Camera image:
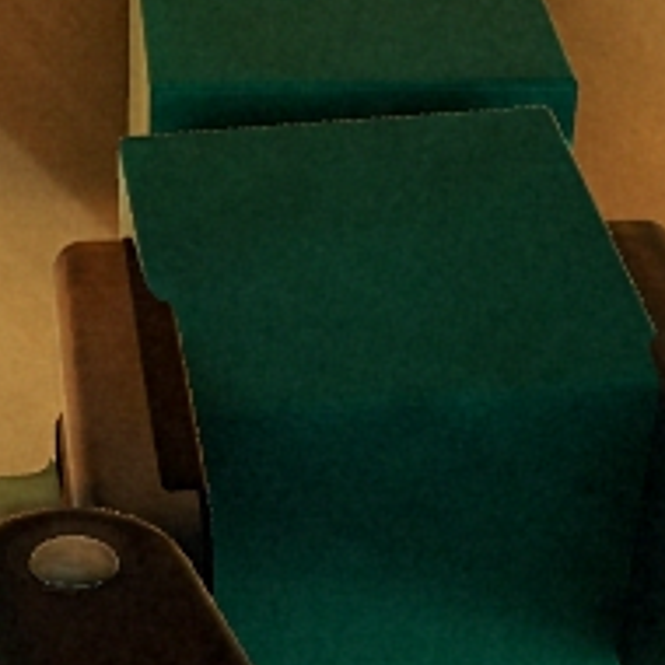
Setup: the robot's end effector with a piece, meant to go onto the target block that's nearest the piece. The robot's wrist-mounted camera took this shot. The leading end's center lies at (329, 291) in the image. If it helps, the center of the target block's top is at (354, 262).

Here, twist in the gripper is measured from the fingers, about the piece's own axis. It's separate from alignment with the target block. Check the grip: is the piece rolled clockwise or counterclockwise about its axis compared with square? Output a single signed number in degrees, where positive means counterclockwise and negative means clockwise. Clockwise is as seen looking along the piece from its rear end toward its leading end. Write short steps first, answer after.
Across its leading end, its midline runs from (120, 307) to (537, 276)
Square in the fingers, that would run from (120, 300) to (536, 282)
So it's rolled about 2° counterclockwise
So: 2
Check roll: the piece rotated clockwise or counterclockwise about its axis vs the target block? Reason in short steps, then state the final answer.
Across its leading end, its midline runs from (120, 307) to (537, 276)
Matched to the target block, that would run from (120, 300) to (536, 282)
So it's rolled about 2° counterclockwise
So: counterclockwise
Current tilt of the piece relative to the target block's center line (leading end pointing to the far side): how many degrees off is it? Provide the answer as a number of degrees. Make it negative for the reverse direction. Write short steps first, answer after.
Leading end at (329, 291)
20 mm back along its center line: (387, 485)
If it were straight, that would be at (365, 474)
The difference has a component of 14.8 px to the far side
At about 12.6 px/mm, that's 14.8 / 12.6 = 1.2 mm
Its rear end leans asin(1.2 / 20) = 3° that way, so its leading end points to the near side
So: -3
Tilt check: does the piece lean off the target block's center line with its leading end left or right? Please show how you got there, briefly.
Leading end at (329, 291)
20 mm back along its center line: (387, 485)
If it were straight, that would be at (365, 474)
The difference has a component of 19.4 px right
At about 16.04 px/mm, that's 19.4 / 16.04 = 1.2 mm
Its rear end leans asin(1.2 / 20) = 3° that way, so its leading end points left
So: left
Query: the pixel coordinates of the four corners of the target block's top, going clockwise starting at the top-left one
(151, 83), (582, 82), (543, 428), (142, 428)
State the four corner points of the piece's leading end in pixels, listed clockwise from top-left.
(116, 132), (551, 101), (524, 438), (123, 467)
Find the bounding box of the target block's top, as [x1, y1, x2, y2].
[142, 82, 582, 428]
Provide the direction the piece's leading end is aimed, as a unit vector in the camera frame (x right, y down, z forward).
[-0.04, -0.49, 0.87]
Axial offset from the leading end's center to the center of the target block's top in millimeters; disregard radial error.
3.6 mm
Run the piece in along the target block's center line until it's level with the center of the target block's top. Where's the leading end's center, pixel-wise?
(323, 262)
